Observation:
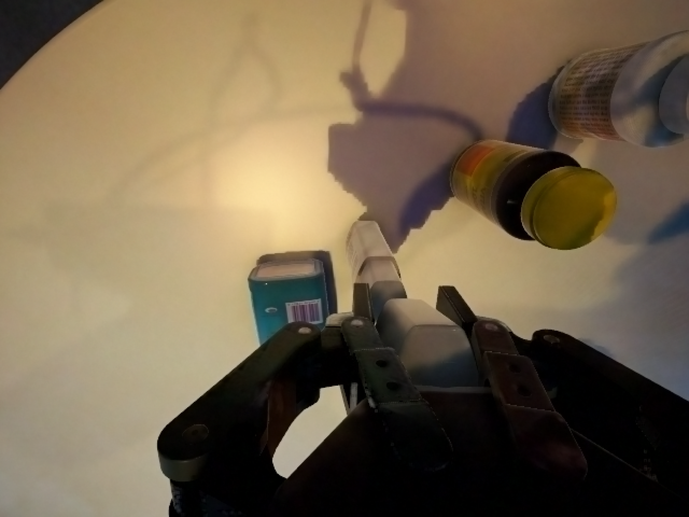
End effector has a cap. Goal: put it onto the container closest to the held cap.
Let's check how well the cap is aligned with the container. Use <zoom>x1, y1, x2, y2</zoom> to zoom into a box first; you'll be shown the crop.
<zoom>230, 227, 520, 517</zoom>
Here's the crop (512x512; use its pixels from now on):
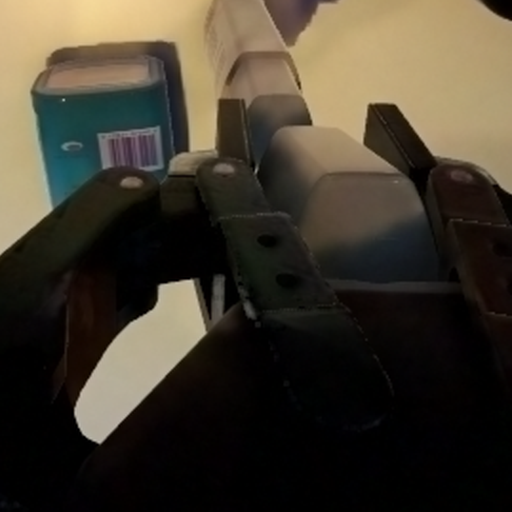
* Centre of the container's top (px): (274,152)
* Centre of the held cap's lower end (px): (306,217)
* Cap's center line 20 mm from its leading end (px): (327,248)
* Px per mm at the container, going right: 3.3
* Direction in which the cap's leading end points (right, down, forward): [-0.05, -0.07, 1.00]
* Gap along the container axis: 37.9 mm
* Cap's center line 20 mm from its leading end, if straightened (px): (327,277)
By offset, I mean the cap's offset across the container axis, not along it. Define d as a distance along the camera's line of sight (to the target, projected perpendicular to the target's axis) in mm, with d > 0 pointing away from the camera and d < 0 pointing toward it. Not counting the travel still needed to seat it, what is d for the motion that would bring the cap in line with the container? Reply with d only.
4.8
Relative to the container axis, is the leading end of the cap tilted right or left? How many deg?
Left, 5°
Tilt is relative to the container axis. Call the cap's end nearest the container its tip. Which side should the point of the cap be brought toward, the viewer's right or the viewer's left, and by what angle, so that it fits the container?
The viewer's right, 5°
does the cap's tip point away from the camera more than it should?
yes
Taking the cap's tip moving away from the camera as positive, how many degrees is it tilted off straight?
19°
